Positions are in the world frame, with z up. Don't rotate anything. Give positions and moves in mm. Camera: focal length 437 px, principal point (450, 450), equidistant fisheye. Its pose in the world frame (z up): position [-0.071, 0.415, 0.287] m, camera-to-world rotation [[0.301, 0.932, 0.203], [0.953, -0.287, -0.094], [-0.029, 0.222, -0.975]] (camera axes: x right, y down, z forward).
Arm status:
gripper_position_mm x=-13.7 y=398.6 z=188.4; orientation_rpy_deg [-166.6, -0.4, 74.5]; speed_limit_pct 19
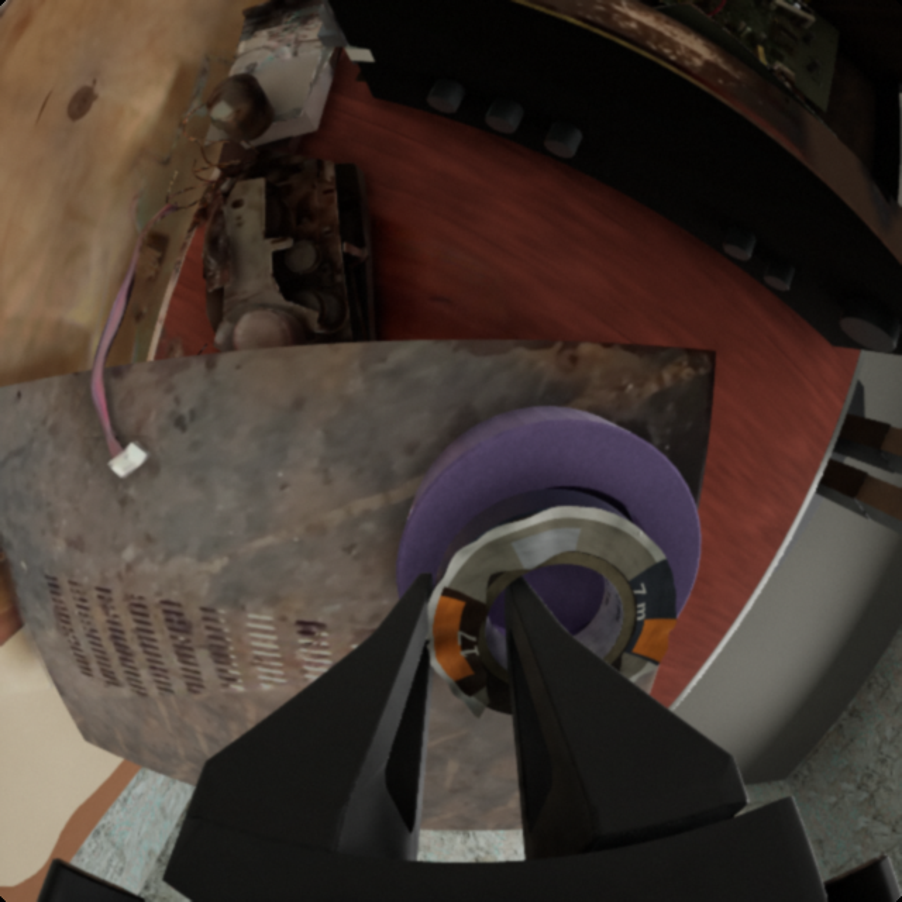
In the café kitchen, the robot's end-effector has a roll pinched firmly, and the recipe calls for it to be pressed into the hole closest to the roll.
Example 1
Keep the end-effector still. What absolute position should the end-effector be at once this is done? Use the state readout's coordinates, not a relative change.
x=-13.7 y=398.6 z=188.4

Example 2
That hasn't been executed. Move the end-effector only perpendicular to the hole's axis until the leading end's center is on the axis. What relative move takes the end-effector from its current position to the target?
x=6.6 y=5.5 z=0.0
